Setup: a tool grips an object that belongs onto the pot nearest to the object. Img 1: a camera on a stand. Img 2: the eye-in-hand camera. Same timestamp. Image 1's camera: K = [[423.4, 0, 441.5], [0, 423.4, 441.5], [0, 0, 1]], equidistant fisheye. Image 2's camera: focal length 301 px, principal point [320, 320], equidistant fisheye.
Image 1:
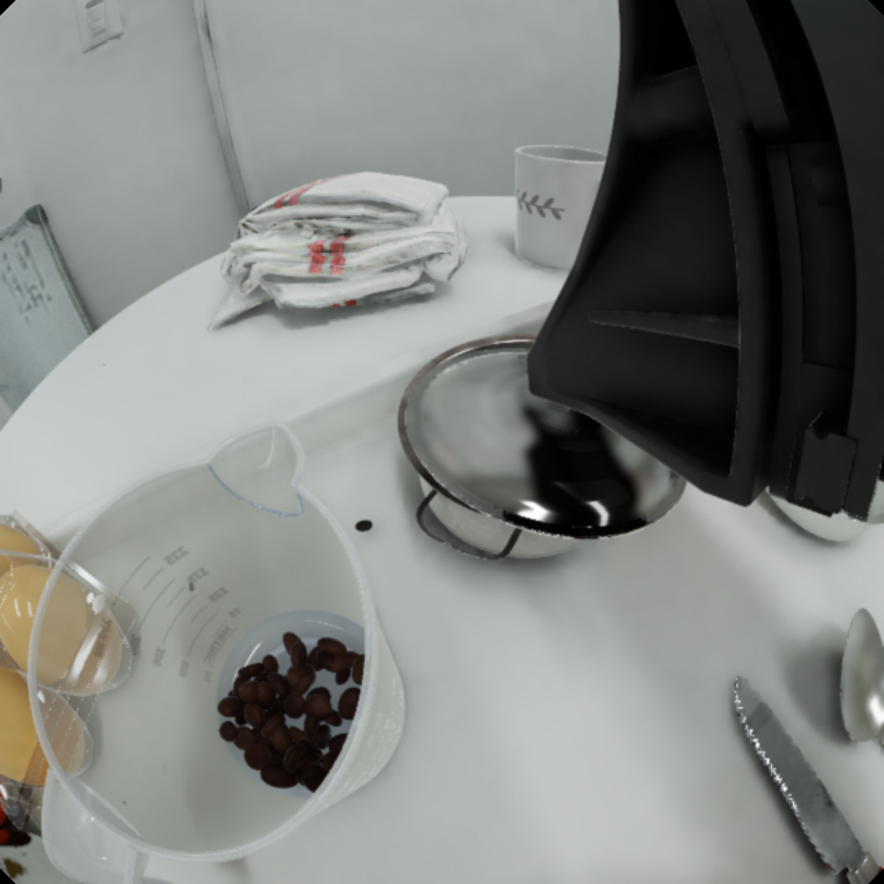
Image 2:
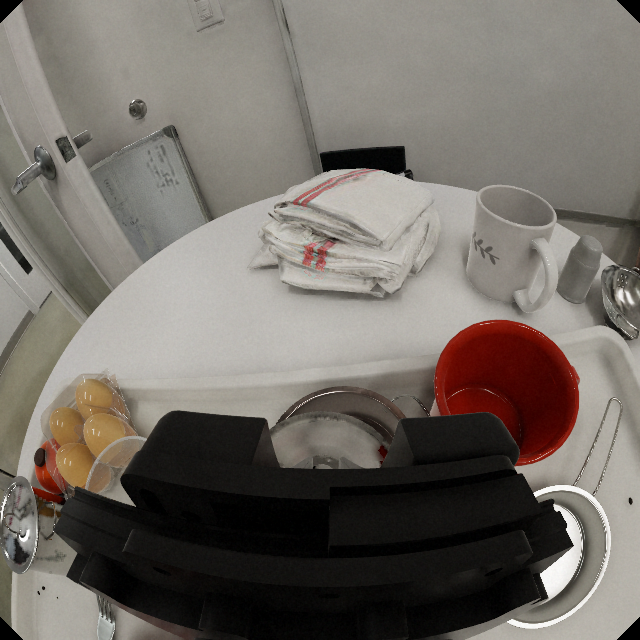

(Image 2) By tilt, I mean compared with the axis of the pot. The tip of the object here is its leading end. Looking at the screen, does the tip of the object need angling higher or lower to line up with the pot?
Higher

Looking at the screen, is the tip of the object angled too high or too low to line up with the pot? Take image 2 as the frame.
Too low

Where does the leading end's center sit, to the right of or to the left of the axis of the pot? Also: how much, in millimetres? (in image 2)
8.1 mm left

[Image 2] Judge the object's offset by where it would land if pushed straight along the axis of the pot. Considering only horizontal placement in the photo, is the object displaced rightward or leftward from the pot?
It's displaced leftward.

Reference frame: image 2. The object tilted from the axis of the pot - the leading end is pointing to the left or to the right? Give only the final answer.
Left

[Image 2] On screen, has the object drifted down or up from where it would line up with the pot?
Down

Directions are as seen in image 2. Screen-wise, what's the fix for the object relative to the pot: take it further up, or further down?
Take it further up on the screen.
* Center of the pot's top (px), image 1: [529, 408]
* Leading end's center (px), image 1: [553, 421]
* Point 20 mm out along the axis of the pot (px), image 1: [533, 366]
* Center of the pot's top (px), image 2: [338, 454]
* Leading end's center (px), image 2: [321, 483]
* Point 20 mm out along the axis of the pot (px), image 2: [334, 446]
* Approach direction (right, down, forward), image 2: [0.19, 0.63, 0.75]
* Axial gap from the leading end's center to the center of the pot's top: 15.2 mm
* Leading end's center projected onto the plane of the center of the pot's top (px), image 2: [326, 486]
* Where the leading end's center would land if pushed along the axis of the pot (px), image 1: [547, 452]

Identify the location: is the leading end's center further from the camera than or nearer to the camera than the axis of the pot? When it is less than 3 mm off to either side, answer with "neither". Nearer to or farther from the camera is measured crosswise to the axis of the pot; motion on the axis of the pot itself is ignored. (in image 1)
Nearer
